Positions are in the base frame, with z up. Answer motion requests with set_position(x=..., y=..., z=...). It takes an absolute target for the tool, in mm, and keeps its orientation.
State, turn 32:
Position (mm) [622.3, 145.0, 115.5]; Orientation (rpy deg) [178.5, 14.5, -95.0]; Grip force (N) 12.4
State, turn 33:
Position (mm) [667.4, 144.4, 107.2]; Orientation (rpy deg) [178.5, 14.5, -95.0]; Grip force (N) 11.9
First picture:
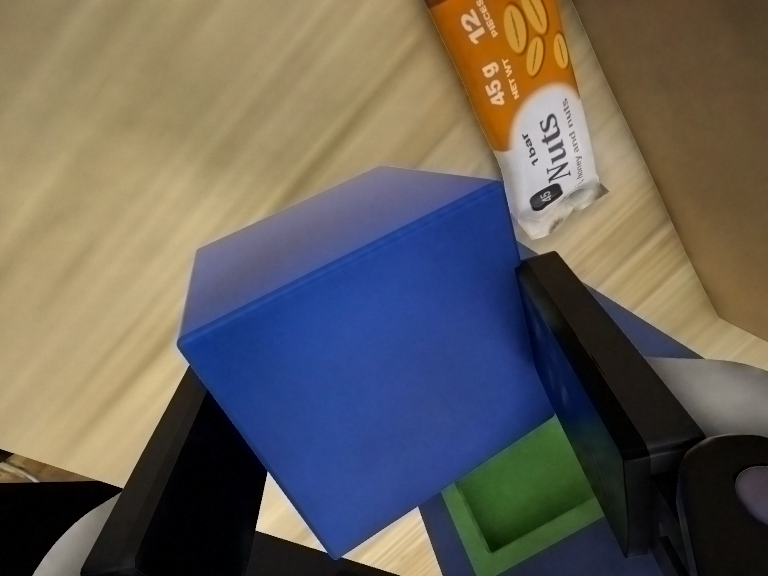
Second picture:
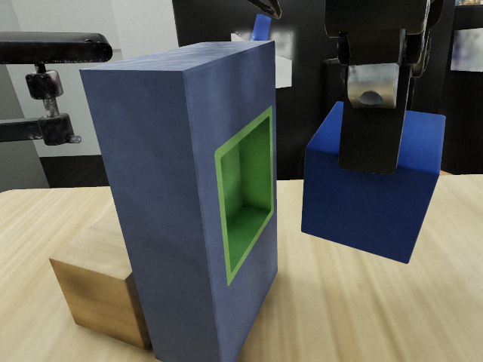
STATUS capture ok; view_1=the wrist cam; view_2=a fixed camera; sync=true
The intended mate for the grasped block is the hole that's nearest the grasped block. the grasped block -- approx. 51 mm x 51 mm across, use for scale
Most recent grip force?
11.9 N
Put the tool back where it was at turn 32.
set_position(x=622.3, y=145.0, z=115.5)
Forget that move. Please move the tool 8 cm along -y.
set_position(x=667.4, y=64.4, z=107.2)
